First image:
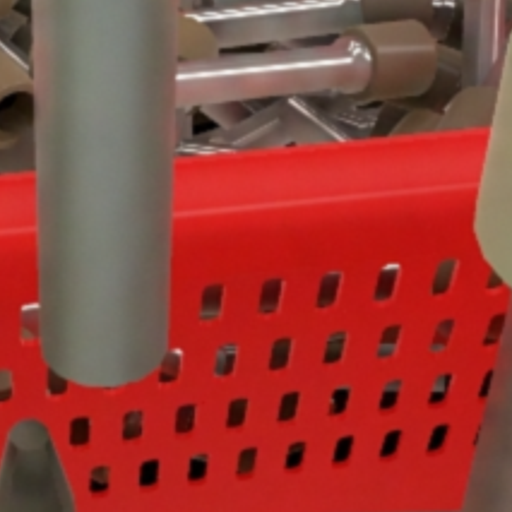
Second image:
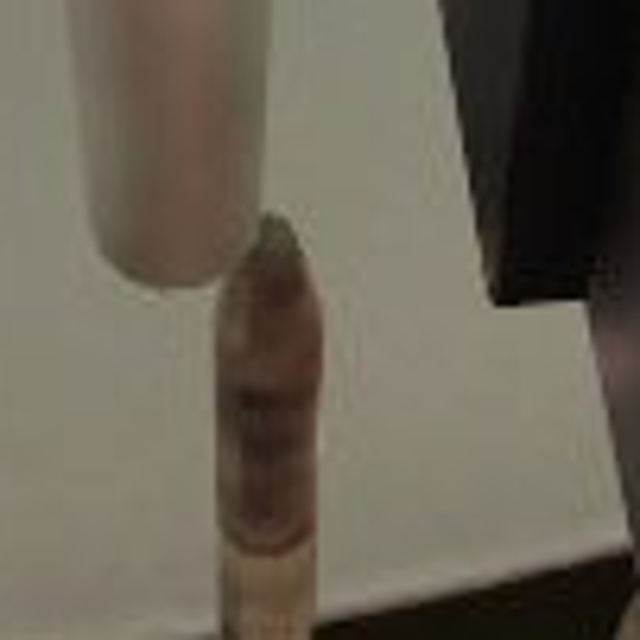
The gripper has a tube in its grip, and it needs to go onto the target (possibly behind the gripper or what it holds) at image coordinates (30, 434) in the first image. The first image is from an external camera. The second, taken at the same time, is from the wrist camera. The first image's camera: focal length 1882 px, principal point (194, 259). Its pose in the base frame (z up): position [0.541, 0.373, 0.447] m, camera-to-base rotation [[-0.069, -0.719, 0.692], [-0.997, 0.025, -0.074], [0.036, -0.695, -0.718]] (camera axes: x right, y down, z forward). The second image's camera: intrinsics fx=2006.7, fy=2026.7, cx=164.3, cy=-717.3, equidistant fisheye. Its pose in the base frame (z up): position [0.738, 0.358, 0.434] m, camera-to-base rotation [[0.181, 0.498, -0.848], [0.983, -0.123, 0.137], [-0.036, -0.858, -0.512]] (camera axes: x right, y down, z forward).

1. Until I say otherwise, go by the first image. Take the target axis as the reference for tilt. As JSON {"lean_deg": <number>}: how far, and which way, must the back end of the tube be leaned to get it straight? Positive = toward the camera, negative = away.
{"lean_deg": 8}
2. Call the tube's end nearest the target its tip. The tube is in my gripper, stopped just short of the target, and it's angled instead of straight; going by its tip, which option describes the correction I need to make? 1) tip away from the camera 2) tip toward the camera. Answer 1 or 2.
1
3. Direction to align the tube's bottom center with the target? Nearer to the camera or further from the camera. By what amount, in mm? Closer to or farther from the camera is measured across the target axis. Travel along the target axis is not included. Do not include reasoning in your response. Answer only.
3 mm nearer
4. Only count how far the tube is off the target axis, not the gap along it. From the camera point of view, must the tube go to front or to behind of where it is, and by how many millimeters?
To front, 3 mm
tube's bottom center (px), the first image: (103, 344)
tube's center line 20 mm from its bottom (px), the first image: (104, 173)
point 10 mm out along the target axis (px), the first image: (27, 367)
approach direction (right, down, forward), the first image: [-0.04, 0.69, 0.72]
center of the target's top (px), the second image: (267, 235)
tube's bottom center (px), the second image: (174, 213)
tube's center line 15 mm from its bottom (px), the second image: (171, 115)
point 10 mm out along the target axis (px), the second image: (268, 162)
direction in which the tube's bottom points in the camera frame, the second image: [0.02, 0.78, 0.62]
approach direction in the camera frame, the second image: [0.04, 0.86, 0.51]
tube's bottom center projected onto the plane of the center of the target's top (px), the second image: (179, 283)
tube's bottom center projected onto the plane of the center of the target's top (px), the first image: (103, 409)
